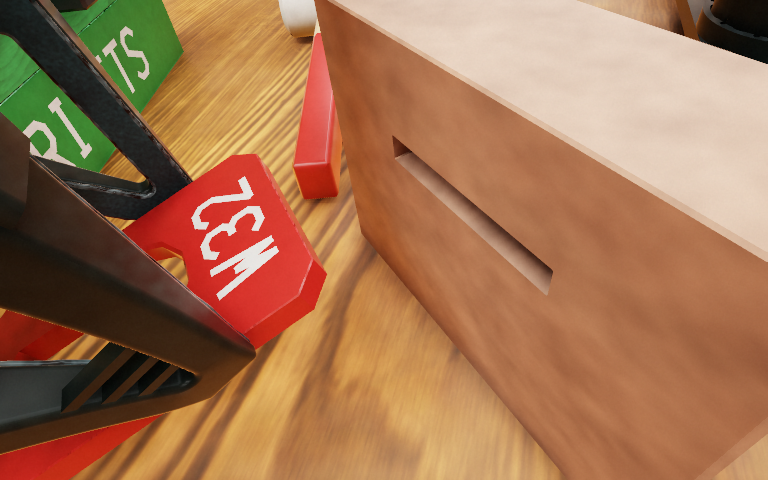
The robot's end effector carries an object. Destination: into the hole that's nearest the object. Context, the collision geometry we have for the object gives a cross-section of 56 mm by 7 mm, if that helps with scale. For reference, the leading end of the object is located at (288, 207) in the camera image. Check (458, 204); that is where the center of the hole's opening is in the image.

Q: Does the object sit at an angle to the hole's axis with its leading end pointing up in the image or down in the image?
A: Up
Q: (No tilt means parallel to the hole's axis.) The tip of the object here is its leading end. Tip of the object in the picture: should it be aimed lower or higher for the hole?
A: lower
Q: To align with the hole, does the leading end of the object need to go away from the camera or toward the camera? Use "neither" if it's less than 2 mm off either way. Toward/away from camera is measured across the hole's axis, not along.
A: Toward
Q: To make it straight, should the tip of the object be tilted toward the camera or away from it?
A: The tip should be tilted 15° away from the camera.
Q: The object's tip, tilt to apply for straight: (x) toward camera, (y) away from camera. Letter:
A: y
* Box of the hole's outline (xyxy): [392, 134, 553, 296]
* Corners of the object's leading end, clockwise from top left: (254, 149), (268, 167), (330, 279), (315, 263)
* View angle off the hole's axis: 63°
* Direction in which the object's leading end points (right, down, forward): [0.82, -0.57, 0.02]
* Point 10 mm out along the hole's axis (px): (422, 222)
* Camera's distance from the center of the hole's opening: 10.8 cm
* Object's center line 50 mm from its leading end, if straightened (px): (74, 304)
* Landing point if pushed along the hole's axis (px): (400, 156)
